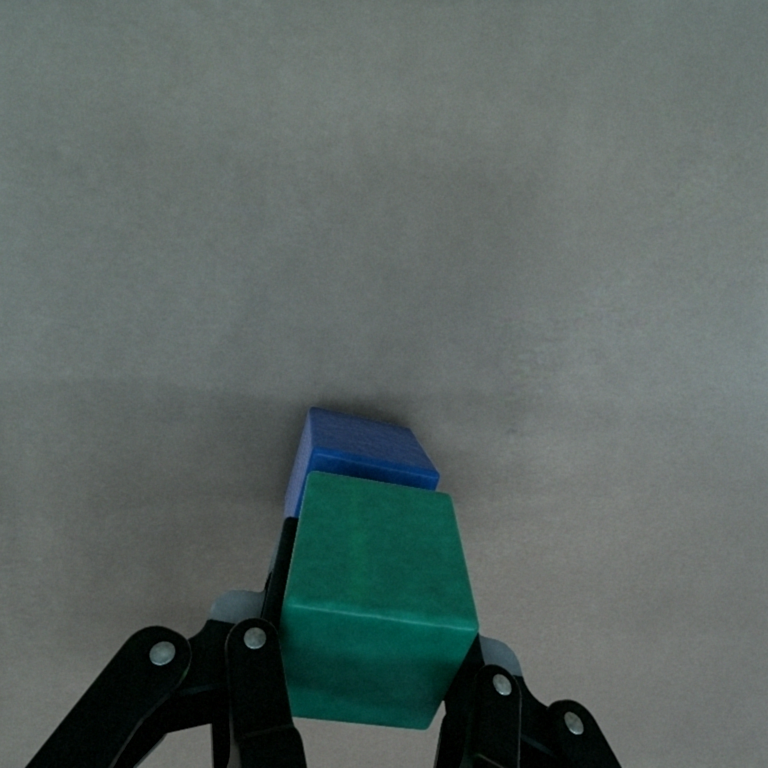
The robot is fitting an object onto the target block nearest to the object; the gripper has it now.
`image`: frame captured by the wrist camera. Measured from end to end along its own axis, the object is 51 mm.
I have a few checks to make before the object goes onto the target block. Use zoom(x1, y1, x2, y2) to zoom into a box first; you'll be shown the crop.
zoom(90, 380, 440, 730)
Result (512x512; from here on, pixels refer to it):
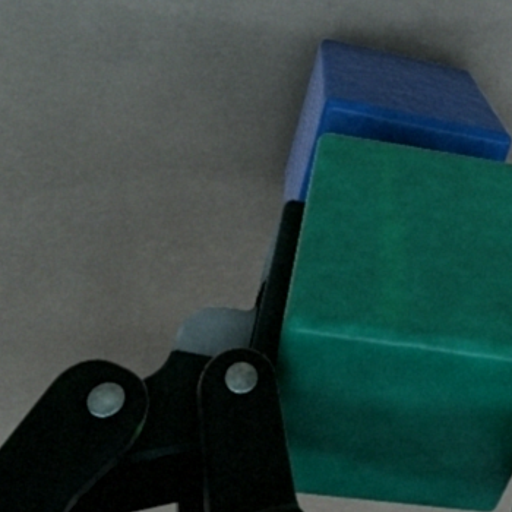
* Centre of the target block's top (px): (398, 204)
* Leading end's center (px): (405, 223)
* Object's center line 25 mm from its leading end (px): (403, 310)
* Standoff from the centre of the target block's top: 9 mm
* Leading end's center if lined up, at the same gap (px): (403, 224)
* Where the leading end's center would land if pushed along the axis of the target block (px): (400, 203)
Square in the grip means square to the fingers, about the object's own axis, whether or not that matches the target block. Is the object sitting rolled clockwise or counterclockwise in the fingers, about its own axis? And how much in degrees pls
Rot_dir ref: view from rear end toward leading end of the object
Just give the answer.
6° counterclockwise
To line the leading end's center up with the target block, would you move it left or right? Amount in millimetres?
1 mm left
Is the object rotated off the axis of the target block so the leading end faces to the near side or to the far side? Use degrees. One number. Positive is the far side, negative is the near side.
-11
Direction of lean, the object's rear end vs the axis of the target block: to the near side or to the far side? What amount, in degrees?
11° to the far side
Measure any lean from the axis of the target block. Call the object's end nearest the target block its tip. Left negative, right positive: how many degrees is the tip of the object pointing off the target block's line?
11°
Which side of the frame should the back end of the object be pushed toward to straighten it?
Right
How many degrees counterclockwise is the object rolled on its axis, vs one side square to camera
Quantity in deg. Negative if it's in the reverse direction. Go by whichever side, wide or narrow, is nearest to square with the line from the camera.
-12
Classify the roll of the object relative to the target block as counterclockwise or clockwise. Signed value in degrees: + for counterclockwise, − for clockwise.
5
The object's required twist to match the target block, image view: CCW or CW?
CW
